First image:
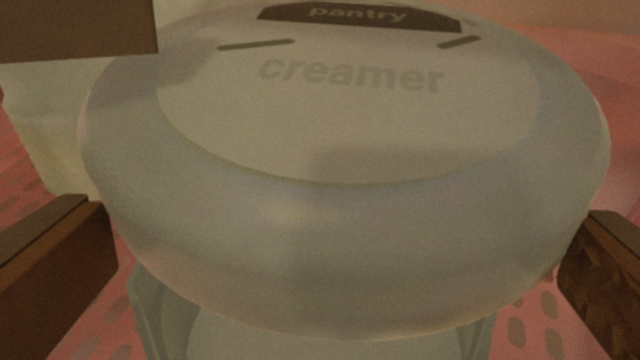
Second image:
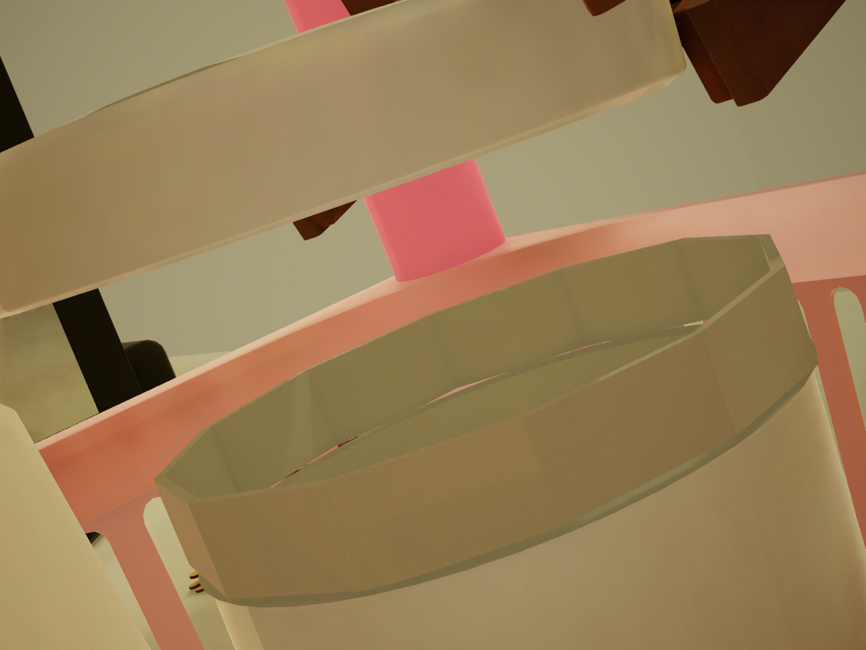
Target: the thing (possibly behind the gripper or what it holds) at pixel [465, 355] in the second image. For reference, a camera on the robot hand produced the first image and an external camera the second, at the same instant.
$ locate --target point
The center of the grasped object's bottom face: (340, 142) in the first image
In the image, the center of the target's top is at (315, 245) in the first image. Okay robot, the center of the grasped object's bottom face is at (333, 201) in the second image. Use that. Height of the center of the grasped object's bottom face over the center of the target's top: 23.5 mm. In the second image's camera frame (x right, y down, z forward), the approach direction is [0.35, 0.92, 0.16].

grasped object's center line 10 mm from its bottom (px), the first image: (341, 100)
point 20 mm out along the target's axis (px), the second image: (407, 203)
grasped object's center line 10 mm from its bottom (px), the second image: (305, 122)
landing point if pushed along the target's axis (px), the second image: (403, 381)
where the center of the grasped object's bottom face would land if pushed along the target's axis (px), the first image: (338, 225)
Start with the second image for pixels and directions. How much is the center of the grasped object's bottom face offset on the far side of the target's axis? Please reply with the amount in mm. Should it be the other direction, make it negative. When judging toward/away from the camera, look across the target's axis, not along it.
-1.1
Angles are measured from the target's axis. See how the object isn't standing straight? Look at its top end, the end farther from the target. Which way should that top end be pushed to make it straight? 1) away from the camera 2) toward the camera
2
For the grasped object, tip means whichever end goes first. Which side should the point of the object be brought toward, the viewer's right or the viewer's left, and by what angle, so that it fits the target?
The viewer's right, 1.7°
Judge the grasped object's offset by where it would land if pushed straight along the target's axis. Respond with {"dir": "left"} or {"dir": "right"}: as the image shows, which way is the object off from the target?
{"dir": "left"}
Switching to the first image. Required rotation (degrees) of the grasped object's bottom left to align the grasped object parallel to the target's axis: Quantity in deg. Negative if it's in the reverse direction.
-0.6
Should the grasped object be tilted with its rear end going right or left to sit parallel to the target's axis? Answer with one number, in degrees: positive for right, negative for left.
-0.6
